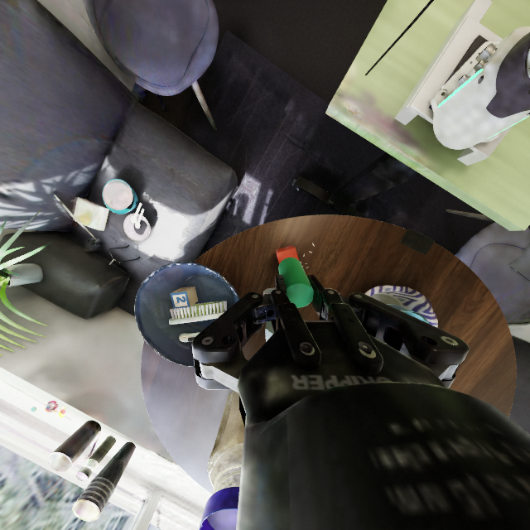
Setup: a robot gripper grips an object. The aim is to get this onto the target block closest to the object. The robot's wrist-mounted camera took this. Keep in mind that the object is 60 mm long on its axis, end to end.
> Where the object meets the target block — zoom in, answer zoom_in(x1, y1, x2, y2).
zoom_in(220, 230, 320, 330)
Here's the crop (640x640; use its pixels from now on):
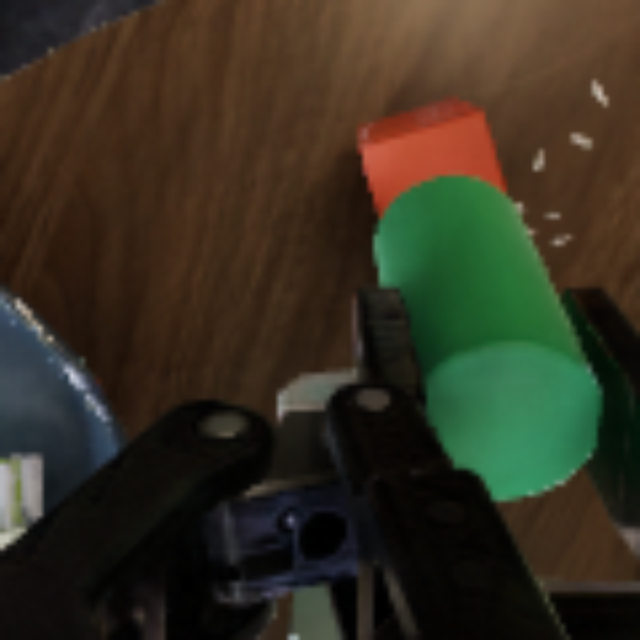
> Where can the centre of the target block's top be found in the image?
(438, 190)
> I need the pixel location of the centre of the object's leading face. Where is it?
(448, 239)
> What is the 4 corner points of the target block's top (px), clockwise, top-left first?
(357, 147), (483, 108), (519, 232), (395, 269)
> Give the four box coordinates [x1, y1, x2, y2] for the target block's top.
[357, 108, 519, 269]
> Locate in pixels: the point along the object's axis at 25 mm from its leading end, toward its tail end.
(468, 305)
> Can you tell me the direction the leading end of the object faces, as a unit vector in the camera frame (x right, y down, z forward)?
[0.00, -0.45, 0.89]
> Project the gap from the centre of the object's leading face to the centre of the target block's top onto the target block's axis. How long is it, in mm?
Hard to tell when looking along the axis: about 17 to 41 mm. A side view would settle it.
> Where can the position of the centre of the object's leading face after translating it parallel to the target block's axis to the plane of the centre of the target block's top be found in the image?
(435, 215)
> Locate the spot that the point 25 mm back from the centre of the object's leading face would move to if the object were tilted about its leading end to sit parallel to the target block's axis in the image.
(462, 266)
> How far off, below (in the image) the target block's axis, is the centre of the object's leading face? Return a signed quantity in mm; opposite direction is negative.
5.8
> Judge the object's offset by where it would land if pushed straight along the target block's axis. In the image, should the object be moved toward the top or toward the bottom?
Top
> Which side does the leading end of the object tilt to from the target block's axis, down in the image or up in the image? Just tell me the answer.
Up
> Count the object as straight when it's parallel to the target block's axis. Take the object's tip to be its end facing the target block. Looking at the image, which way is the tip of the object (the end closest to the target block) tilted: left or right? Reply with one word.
left
